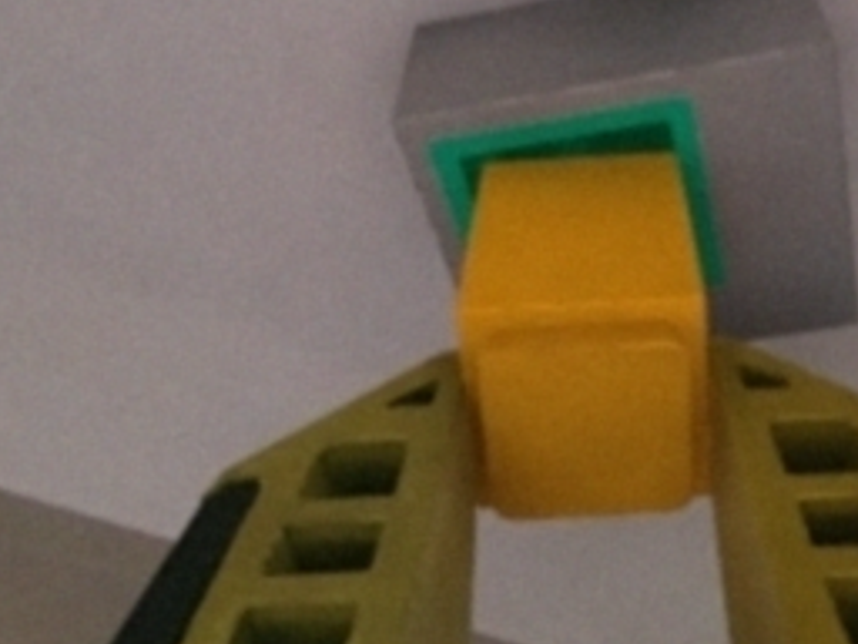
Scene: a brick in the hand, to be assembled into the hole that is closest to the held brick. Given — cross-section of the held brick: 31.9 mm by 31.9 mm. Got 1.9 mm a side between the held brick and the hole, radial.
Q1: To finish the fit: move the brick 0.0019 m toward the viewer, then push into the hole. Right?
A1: Not yet. Swing the brick's tail end 12° away from the viewer, pivoting on its leading end. Twist it 8° anticlockwise, as seen from its tail end. Then make that move, and slide it straight in.
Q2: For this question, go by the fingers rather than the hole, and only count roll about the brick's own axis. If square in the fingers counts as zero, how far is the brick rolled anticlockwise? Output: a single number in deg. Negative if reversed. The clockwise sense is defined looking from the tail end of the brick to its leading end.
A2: +1
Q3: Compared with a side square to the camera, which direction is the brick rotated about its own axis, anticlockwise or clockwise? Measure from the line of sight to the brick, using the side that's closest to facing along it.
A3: anticlockwise
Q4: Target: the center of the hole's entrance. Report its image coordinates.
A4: (583, 217)
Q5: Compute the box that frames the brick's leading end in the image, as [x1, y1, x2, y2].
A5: [484, 151, 681, 325]
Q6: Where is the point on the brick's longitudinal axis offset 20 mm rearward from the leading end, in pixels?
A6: (586, 317)
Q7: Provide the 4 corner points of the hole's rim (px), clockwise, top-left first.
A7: (456, 157), (668, 119), (699, 272), (508, 304)
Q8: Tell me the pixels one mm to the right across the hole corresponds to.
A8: 5.8
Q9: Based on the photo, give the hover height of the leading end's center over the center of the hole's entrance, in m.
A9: 0.0037
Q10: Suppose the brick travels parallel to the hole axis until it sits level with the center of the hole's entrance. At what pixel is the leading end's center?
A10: (585, 225)
